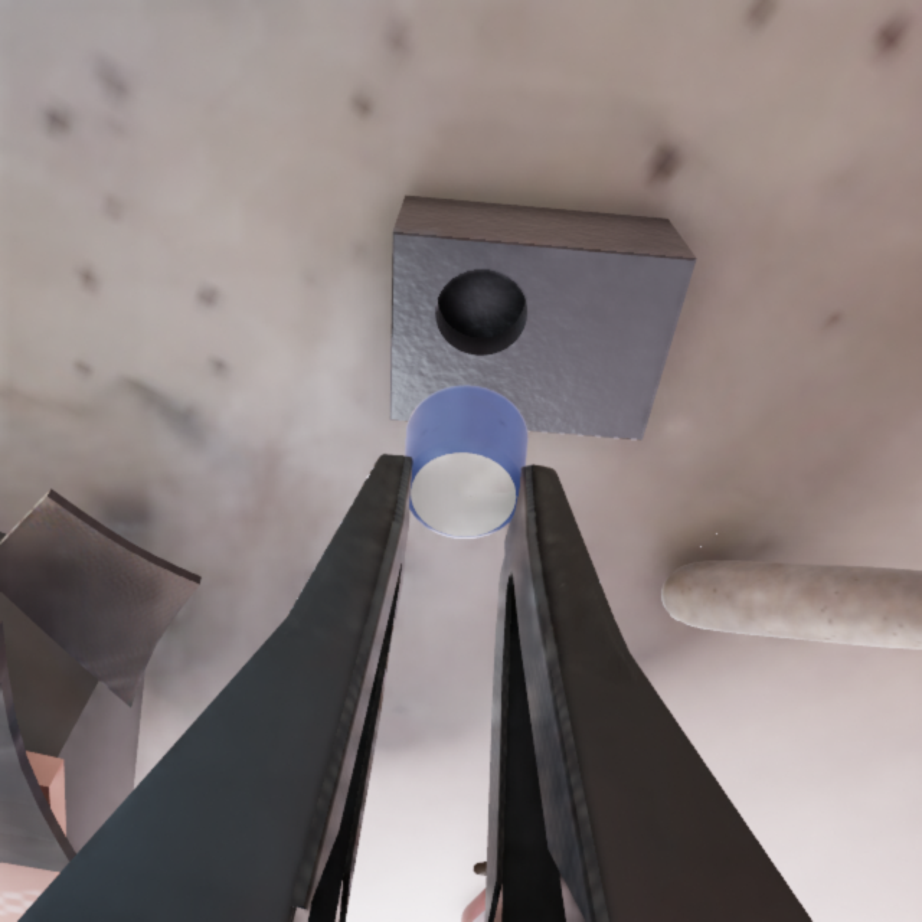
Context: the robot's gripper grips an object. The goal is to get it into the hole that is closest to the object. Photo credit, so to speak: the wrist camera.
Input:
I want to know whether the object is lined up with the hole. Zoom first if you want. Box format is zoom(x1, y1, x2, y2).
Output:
zoom(190, 180, 550, 540)
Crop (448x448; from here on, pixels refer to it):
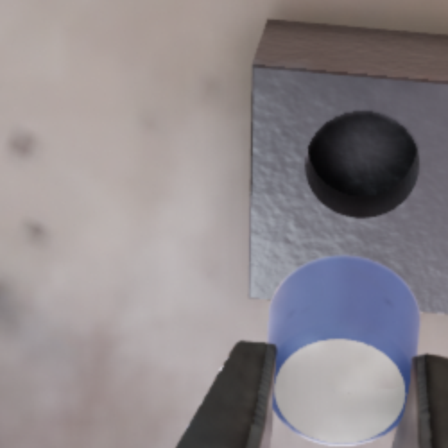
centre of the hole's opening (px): (362, 166)
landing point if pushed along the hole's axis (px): (350, 154)
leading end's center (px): (344, 321)
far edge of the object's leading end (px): (343, 382)

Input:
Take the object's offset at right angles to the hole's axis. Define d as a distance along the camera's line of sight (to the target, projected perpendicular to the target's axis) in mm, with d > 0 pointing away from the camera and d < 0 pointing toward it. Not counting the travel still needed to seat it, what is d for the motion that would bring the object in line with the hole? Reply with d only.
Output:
2.4

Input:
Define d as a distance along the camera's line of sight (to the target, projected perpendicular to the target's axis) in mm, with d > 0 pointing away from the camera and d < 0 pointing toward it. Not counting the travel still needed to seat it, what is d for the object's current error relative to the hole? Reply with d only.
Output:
-2.4

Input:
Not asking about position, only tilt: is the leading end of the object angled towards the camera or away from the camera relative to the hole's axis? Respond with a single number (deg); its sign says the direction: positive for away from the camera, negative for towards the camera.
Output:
2.8

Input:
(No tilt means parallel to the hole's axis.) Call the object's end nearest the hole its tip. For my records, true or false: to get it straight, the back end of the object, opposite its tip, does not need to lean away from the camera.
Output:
False
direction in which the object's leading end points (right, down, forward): [0.04, -0.56, 0.83]
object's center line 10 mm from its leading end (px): (341, 365)
